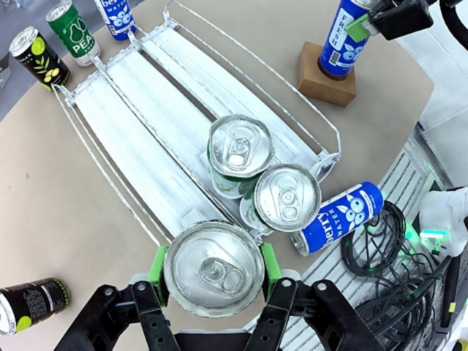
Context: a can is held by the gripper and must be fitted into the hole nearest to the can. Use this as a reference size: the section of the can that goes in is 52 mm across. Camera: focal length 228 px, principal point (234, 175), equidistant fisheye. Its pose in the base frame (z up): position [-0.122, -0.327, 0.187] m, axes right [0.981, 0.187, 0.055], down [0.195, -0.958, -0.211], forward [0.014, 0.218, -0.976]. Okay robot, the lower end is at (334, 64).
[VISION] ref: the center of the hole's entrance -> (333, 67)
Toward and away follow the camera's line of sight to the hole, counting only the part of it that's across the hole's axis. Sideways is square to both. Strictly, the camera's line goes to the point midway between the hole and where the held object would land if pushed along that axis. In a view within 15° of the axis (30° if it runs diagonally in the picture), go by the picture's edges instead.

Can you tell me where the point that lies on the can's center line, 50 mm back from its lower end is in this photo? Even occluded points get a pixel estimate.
(345, 42)
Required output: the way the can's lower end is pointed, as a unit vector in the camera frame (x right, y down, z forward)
[0.04, 0.24, 0.97]
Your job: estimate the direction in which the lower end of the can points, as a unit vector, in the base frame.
[0.10, -0.01, -0.99]
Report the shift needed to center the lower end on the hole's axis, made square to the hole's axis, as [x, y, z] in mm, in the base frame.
[1.5, 2.2, 0.0]
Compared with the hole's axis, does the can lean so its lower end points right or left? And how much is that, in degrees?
Right, 5°
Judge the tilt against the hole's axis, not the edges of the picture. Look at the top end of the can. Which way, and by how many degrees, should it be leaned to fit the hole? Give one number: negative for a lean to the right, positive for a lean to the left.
-5°
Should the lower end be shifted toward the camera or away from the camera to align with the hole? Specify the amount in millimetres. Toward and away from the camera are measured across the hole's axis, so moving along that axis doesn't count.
Unclear from this view: probably between 6 mm toward and 5 mm away. A closer look or another angle would help.
